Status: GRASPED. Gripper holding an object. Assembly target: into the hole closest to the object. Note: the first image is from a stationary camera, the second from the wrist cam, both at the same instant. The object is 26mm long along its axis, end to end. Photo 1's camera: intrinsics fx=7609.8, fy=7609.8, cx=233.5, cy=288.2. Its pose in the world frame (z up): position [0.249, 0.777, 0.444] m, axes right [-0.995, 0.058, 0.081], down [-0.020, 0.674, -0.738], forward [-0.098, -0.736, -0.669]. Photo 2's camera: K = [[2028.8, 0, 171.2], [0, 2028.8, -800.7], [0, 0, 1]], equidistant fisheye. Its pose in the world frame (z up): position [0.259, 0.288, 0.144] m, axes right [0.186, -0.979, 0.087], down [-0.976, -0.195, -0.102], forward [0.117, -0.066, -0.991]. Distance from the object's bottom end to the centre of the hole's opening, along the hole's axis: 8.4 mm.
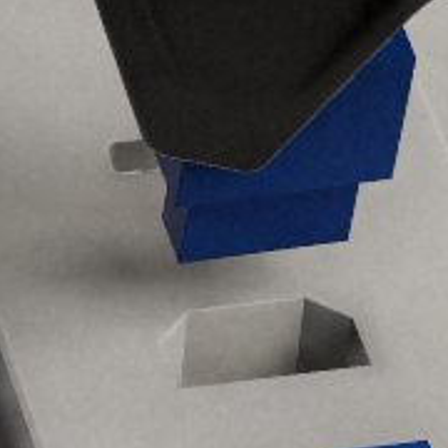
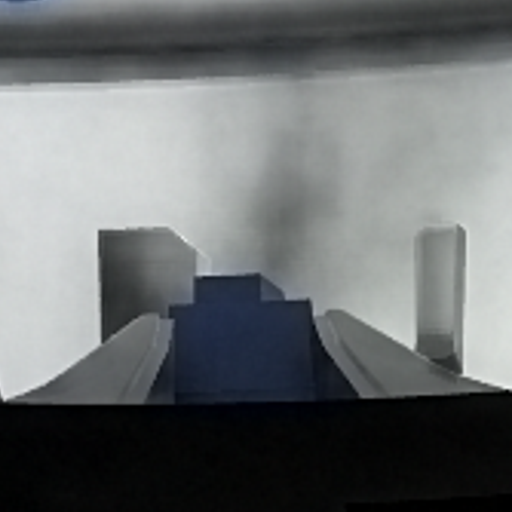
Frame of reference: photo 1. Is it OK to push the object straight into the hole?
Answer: Not yet. Tilt the object's rear end 3° left and 5° away from the camera, pivoting on its leading end. Move the object 2.0 mm right and 6.9 mm towards the camera. Then push it straight in.

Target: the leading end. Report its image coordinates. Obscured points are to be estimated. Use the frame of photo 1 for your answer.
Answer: [252, 221]

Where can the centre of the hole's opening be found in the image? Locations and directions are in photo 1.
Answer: [260, 339]

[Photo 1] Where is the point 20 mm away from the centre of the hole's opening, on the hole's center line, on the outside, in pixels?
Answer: [278, 178]

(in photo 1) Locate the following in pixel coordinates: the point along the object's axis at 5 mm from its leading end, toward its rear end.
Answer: [258, 184]

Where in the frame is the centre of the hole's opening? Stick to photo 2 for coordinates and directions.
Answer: [155, 315]

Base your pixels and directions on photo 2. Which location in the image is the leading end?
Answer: [242, 353]

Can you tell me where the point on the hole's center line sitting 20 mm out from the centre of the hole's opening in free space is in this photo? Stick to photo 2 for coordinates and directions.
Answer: [173, 412]

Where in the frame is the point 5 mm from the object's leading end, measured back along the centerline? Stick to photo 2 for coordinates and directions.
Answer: [243, 378]

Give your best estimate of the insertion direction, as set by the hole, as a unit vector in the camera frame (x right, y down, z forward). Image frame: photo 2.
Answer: [-0.09, 0.10, 0.99]

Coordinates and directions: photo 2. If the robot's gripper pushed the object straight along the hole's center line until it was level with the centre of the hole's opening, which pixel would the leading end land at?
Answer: [231, 315]

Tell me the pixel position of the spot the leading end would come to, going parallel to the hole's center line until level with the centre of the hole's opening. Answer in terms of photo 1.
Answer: [244, 287]

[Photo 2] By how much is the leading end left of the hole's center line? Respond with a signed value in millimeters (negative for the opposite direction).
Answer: -7.0

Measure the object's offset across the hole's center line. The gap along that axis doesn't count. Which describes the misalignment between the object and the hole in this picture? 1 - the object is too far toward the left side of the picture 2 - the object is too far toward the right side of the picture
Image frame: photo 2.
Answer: 2
